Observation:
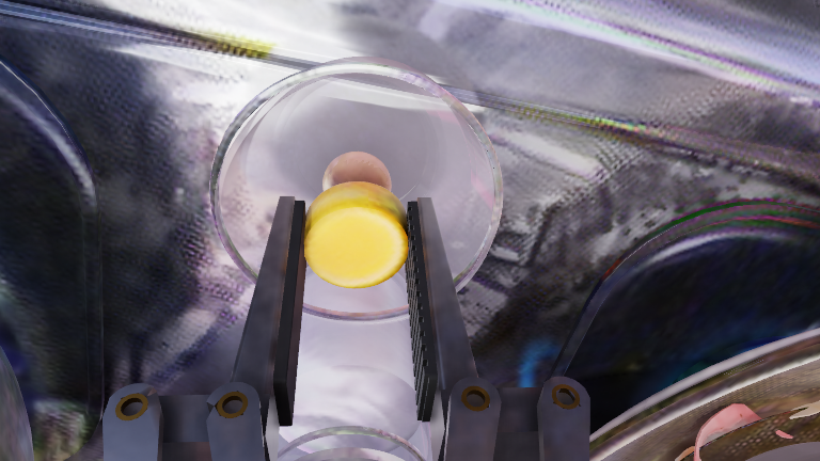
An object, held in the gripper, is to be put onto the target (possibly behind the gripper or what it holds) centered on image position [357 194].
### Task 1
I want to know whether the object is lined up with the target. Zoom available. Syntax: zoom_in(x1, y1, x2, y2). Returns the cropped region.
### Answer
zoom_in(280, 140, 450, 310)
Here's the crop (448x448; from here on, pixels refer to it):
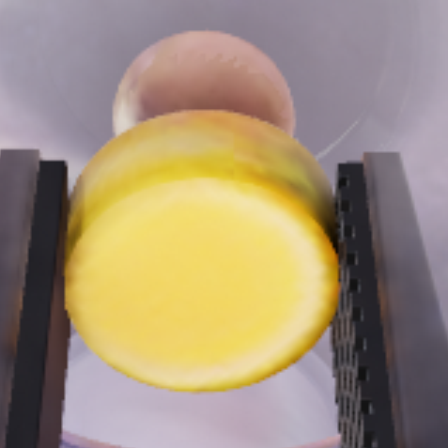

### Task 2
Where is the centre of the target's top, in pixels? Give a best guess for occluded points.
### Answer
(205, 145)

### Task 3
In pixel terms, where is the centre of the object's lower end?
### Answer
(202, 218)

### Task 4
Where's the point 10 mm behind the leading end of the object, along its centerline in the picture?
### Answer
(201, 268)

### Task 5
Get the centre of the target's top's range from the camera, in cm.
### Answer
20.3 cm

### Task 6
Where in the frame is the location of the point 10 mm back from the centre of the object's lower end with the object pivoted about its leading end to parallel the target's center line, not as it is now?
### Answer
(201, 263)

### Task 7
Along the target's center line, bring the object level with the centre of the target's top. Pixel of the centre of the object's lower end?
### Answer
(205, 143)

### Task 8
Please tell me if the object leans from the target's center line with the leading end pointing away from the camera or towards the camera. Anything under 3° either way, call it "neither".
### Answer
Towards

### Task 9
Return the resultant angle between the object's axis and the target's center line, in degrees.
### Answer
4°
